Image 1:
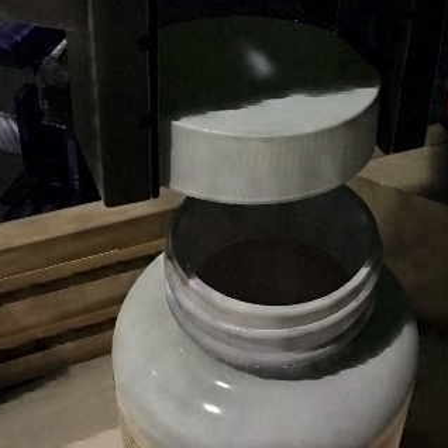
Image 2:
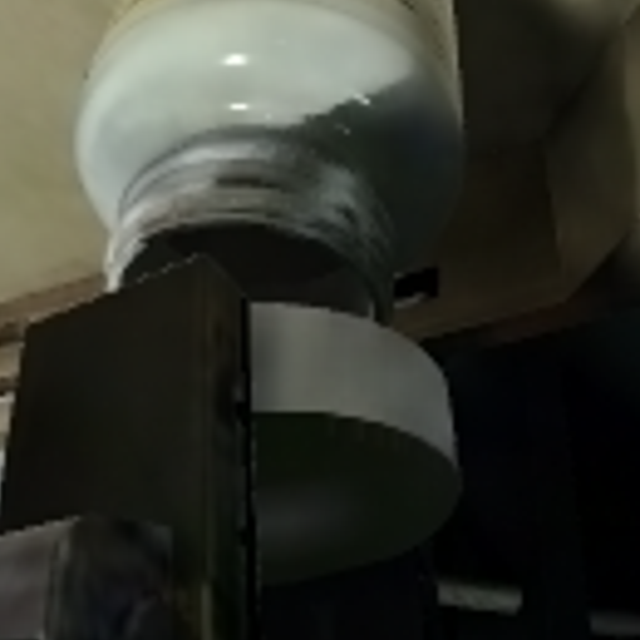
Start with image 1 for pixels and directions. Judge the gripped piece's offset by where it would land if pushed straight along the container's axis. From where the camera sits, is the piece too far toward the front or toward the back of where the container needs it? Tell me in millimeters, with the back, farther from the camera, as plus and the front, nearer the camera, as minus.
+4 mm
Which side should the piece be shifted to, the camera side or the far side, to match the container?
The camera side, 4 mm.
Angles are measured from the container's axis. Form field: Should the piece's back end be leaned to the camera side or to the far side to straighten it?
The back end should be leaned 7° to the camera side.
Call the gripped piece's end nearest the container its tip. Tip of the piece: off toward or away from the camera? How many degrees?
Toward, 7°
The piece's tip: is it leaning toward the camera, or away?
toward
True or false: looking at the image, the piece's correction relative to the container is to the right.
True
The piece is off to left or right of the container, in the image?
Left
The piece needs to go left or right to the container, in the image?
Right
